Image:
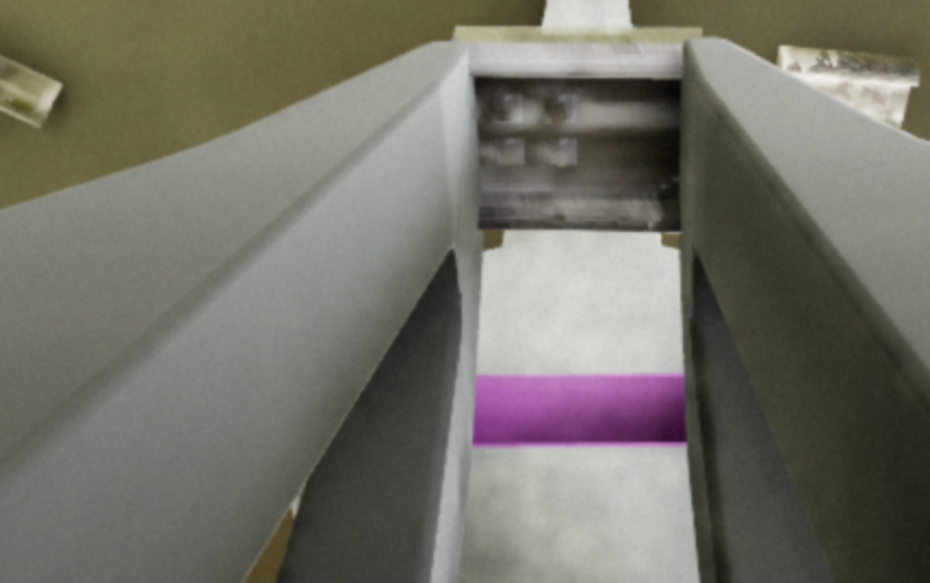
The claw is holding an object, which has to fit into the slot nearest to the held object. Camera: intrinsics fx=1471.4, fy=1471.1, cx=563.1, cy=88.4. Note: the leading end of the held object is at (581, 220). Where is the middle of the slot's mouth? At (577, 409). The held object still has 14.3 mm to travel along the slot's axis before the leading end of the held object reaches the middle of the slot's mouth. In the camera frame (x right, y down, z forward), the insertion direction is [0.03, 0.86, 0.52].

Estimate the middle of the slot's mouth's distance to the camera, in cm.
10.3 cm
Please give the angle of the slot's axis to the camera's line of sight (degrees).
47
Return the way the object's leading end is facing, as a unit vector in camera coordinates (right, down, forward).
[0.03, 0.86, 0.51]
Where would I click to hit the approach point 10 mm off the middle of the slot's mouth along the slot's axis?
(573, 295)
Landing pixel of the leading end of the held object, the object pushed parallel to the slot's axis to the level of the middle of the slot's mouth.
(586, 386)
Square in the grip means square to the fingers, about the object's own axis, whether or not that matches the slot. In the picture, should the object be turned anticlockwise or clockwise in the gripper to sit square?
anticlockwise
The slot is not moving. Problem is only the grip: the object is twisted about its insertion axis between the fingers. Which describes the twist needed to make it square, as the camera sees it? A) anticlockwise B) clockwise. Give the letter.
A
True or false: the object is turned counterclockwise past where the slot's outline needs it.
False
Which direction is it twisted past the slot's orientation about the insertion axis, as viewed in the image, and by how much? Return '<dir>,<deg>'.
clockwise,3
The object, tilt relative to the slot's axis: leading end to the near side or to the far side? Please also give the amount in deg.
1° to the near side
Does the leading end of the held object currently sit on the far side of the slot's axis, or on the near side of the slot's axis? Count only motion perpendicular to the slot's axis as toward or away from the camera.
far side
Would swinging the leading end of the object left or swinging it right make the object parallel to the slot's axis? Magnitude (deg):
0°
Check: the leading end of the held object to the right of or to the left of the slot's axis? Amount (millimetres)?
0.7 mm right
